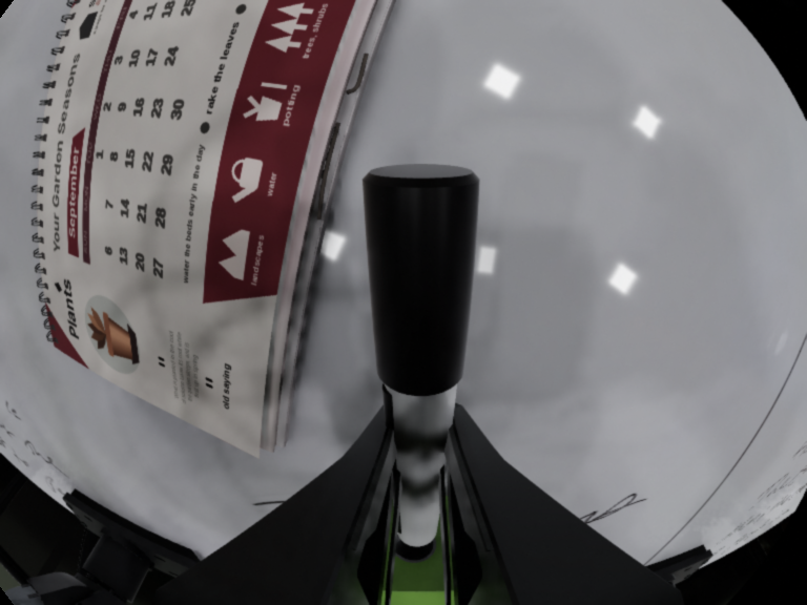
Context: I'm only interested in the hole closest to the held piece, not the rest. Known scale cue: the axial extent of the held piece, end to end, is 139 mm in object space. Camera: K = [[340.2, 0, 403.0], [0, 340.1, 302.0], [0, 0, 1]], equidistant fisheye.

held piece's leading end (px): x=417, y=530
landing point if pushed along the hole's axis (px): x=416, y=544
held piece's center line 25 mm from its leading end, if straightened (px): x=417, y=499
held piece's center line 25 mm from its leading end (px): x=417, y=507
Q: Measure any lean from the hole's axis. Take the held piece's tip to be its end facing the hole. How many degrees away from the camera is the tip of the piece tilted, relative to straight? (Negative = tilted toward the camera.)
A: 8°
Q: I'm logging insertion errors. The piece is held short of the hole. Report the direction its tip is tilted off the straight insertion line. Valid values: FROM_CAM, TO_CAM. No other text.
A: FROM_CAM
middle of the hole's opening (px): x=413, y=544
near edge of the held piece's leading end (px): x=416, y=547
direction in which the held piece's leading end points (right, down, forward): [0.02, 0.86, 0.50]
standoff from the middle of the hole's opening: 14 mm
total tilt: 8°
